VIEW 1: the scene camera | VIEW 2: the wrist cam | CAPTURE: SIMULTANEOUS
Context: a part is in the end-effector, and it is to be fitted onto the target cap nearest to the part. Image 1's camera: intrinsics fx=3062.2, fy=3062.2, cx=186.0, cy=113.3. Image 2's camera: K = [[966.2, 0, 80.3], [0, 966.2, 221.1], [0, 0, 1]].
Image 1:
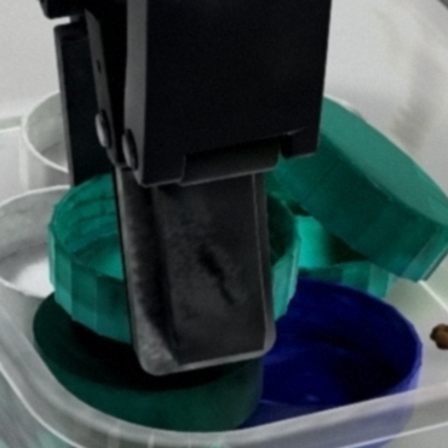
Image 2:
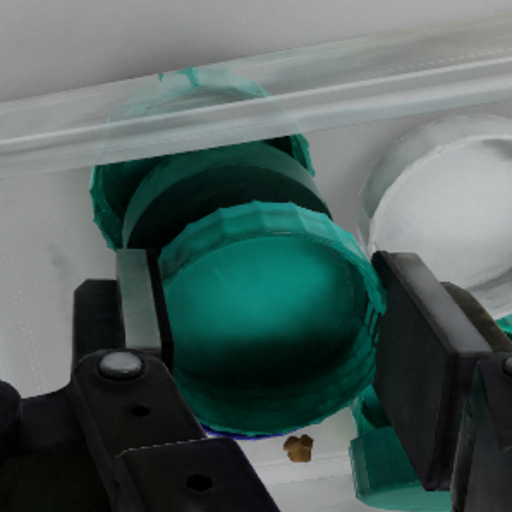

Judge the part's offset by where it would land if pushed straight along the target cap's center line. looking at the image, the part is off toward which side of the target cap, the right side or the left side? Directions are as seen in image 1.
the right side
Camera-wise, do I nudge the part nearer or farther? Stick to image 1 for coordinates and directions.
nearer
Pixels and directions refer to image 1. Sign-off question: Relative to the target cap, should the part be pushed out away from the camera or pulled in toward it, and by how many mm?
In toward the camera, 5.1 mm
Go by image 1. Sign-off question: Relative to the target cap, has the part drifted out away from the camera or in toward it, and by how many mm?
Out away from the camera, 5.1 mm
